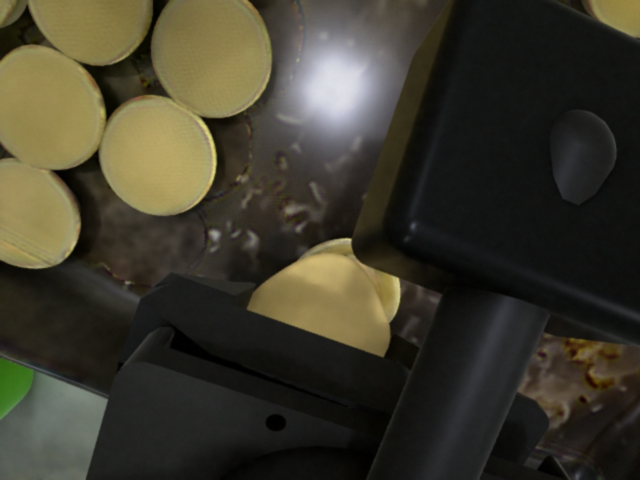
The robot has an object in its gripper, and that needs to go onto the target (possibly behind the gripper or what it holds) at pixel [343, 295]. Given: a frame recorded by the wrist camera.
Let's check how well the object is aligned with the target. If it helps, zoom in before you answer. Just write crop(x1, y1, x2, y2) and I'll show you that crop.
crop(190, 200, 460, 470)
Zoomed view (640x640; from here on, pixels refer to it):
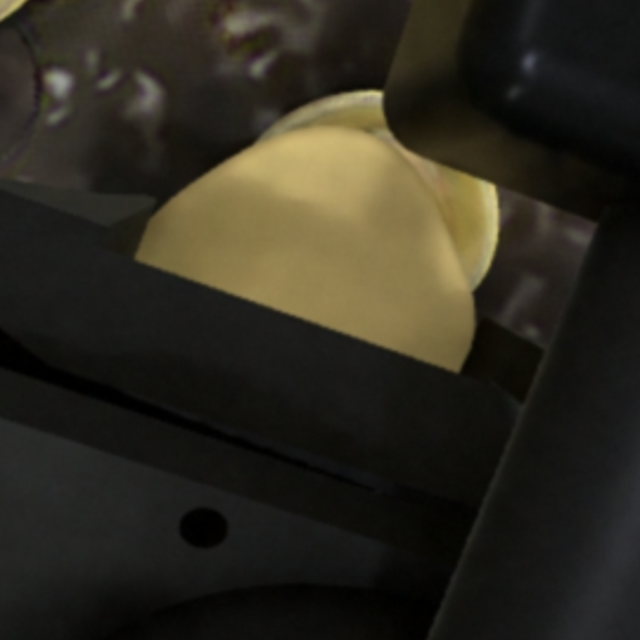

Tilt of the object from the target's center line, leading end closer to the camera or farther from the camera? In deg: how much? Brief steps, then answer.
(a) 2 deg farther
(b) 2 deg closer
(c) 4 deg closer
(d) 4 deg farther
If it were straight, the object would be seen about 25° from end-on
It's seen about 29° from end-on
Its back end leans 29 - 25 = 4° farther from the camera, so its leading end points closer to the camera
=> c

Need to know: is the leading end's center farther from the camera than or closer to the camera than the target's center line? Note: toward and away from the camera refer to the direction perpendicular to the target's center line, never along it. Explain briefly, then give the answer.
Leading end at (308, 289), target at (363, 225)
Gap along the axis ≈ 4.7 mm
Pushed straight on, it lands at (308, 279)
Its miss has a component of 52.6 px farther from the camera
Scale that way ≈ 4.65 px/mm
Offset = 52.6 / 4.65 = 11.3 mm
=> Farther

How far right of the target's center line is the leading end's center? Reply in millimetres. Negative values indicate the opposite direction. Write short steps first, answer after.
Leading end at (308, 289), target at (363, 225)
Gap along the axis ≈ 4.7 mm
Pushed straight on, it lands at (308, 279)
Its miss has a component of 56.2 px left
Scale that way ≈ 4.99 px/mm
Offset = 56.2 / 4.99 = 11.3 mm
=> -11.3

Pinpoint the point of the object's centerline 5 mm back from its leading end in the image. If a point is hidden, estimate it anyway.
(308, 302)

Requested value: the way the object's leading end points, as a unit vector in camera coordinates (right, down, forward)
[0.01, -0.29, 0.96]

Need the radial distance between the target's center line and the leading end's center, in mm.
16.0 mm
